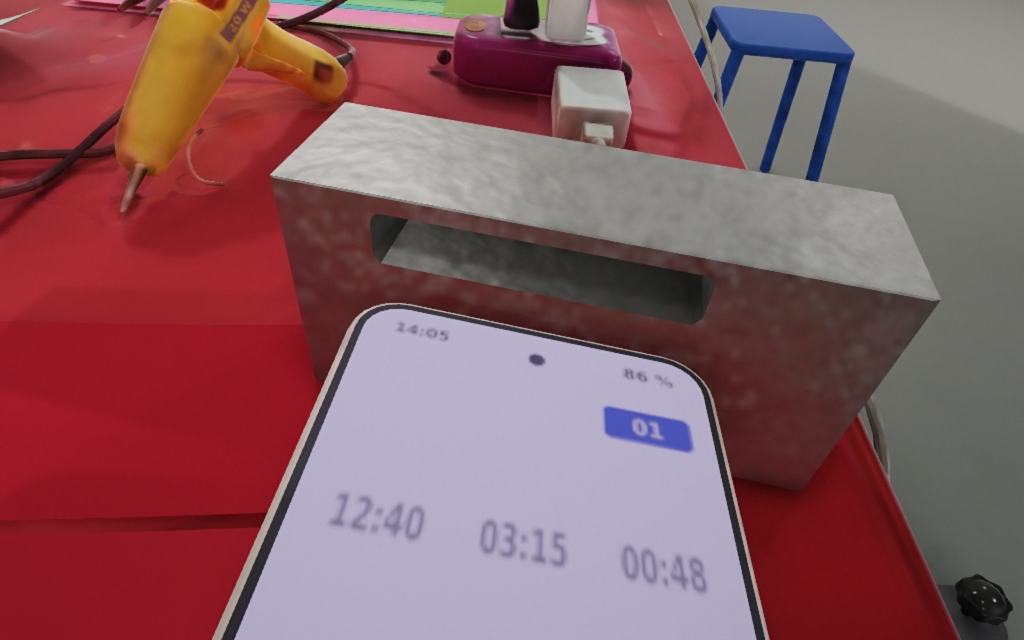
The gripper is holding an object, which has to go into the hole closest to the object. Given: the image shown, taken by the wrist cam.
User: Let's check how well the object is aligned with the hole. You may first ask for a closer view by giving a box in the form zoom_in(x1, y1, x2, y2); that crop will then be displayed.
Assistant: zoom_in(270, 60, 840, 630)
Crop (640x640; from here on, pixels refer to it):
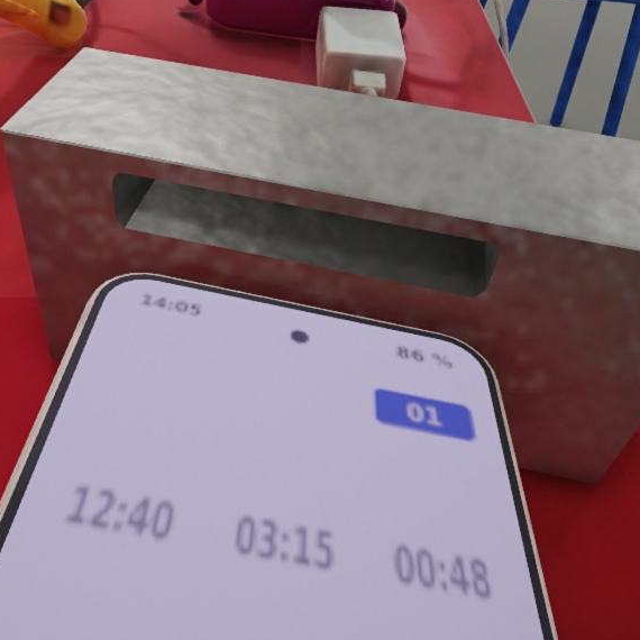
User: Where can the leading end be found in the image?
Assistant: (296, 318)
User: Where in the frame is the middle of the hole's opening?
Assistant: (297, 235)
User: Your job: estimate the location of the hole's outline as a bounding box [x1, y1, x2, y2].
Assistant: [110, 170, 503, 299]
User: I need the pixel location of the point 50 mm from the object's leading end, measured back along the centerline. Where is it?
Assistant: (278, 543)
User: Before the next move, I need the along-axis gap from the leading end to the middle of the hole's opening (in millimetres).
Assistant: 19.1 mm
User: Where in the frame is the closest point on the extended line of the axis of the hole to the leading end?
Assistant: (279, 292)
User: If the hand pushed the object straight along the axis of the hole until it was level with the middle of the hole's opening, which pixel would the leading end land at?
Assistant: (312, 260)
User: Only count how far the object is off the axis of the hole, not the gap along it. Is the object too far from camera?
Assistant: Yes
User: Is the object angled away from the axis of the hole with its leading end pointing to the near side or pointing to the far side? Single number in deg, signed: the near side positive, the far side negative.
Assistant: -4
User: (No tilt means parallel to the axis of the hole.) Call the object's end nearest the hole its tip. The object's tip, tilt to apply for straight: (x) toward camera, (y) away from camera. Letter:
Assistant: x
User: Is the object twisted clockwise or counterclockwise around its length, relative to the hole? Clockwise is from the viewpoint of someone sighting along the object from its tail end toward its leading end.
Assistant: Clockwise
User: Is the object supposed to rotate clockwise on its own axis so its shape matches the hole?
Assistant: No
